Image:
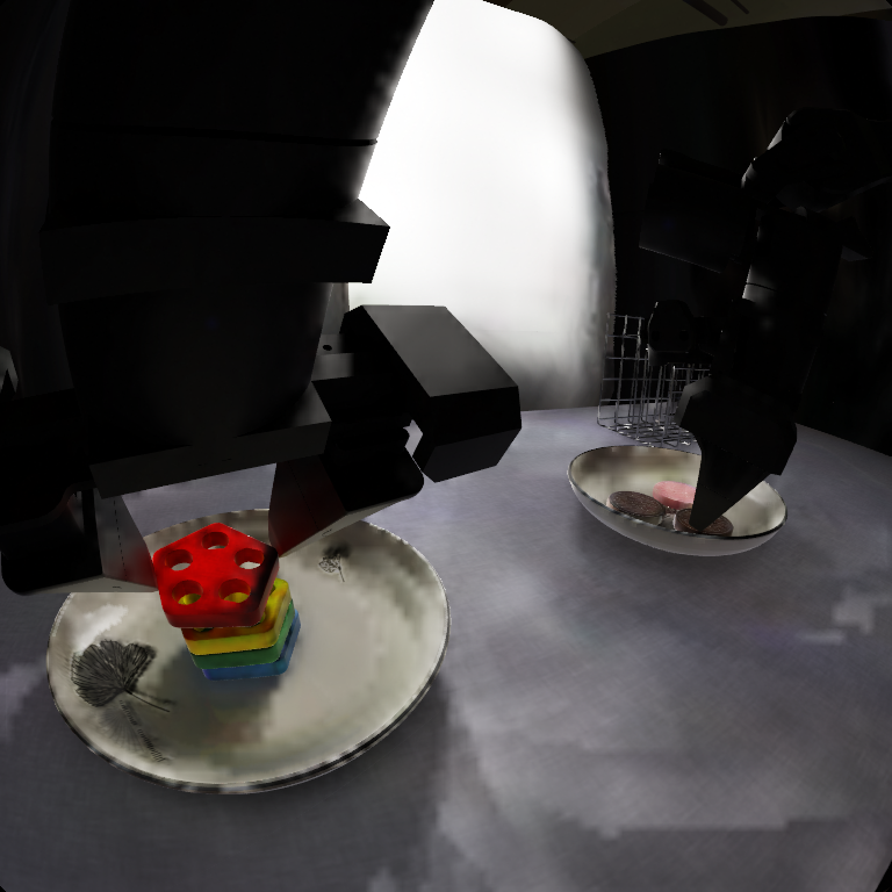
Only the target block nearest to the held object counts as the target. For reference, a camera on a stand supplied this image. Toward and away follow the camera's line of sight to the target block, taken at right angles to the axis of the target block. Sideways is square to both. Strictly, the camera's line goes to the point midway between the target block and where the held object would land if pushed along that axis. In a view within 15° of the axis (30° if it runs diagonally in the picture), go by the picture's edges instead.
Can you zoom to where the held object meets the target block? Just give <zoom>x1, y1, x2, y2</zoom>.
<zoom>120, 490, 330, 700</zoom>
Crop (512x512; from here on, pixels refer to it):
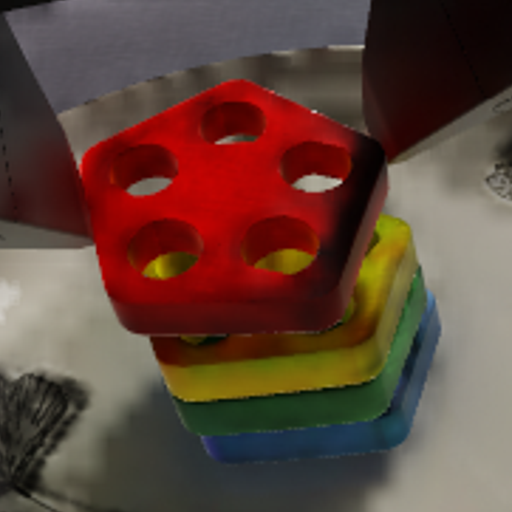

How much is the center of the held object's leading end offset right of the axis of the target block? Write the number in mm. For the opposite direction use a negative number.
-3.0
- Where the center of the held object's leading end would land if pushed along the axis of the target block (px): (250, 279)
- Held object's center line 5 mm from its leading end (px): (229, 202)
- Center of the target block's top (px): (265, 268)
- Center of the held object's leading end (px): (234, 223)

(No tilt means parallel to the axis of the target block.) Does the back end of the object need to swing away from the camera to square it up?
Yes
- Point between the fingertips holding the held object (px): (226, 188)

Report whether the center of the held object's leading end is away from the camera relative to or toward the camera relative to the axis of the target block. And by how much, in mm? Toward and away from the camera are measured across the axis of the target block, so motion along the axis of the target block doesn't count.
Toward, 2.3 mm

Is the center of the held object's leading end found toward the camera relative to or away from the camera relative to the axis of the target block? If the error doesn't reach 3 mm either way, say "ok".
ok
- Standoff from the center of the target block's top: 11.9 mm
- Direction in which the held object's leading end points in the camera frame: [-0.17, 0.87, 0.46]
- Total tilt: 12.7°
